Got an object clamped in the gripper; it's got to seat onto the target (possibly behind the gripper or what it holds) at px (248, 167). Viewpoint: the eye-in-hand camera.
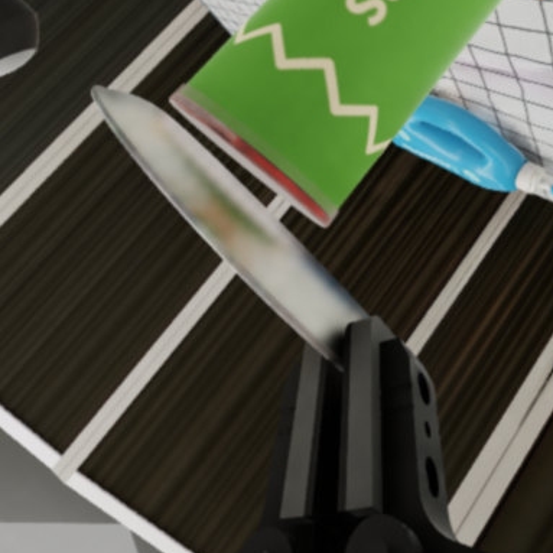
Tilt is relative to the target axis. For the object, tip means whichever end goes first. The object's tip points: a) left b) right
b

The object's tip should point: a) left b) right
a

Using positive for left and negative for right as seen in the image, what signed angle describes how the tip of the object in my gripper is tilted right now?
-6.3°

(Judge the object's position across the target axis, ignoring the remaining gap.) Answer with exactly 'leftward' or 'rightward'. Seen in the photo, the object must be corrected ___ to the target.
leftward
